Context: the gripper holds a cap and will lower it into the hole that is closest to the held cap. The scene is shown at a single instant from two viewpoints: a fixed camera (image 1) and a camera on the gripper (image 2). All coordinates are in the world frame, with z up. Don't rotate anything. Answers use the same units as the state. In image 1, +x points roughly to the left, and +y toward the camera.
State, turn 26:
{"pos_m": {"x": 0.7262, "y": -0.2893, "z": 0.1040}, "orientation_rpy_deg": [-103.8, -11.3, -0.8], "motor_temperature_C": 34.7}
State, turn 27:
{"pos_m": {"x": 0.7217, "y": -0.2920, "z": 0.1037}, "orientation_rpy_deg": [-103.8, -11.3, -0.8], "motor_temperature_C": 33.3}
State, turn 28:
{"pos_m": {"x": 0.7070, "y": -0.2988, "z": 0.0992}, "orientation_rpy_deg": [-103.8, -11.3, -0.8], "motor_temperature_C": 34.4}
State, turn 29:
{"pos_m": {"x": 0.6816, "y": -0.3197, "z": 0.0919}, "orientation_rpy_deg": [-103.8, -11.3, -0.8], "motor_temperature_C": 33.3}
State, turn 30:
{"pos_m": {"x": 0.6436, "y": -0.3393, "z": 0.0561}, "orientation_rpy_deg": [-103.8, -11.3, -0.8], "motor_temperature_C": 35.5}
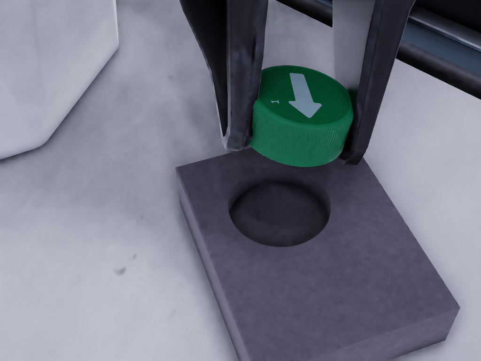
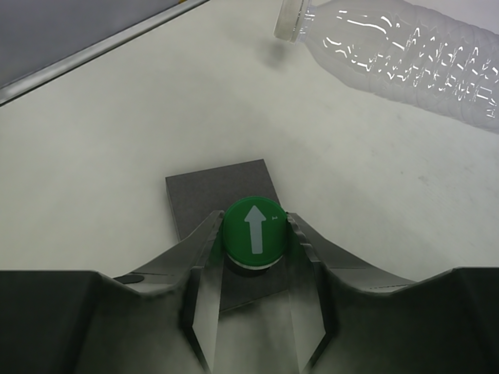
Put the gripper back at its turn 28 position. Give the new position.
{"x": 0.7070, "y": -0.2988, "z": 0.0992}
